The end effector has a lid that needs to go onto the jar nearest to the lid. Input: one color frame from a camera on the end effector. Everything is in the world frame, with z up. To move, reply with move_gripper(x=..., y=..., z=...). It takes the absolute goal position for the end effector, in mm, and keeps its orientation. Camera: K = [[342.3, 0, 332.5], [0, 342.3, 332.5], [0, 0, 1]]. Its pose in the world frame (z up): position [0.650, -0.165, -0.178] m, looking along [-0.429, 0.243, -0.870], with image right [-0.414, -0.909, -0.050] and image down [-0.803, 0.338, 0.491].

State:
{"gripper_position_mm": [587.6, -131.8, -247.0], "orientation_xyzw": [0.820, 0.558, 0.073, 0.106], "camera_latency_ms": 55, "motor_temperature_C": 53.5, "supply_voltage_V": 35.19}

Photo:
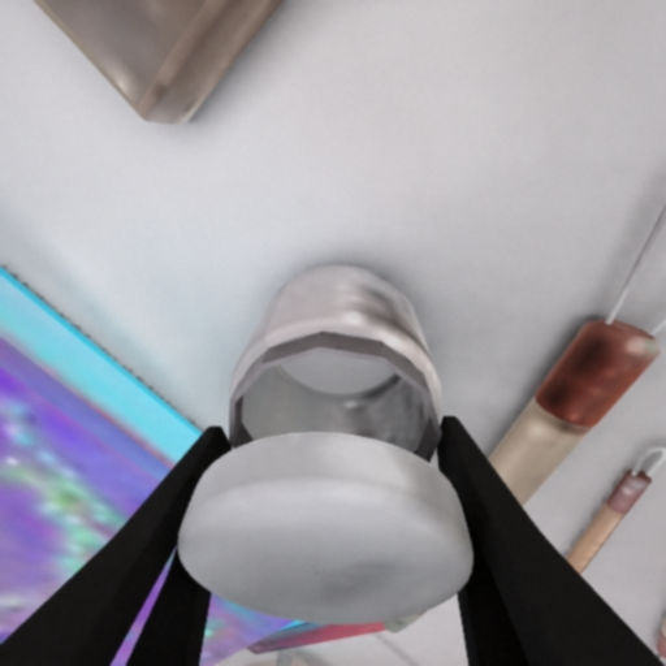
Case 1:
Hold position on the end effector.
move_gripper(x=587.6, y=-131.8, z=-247.0)
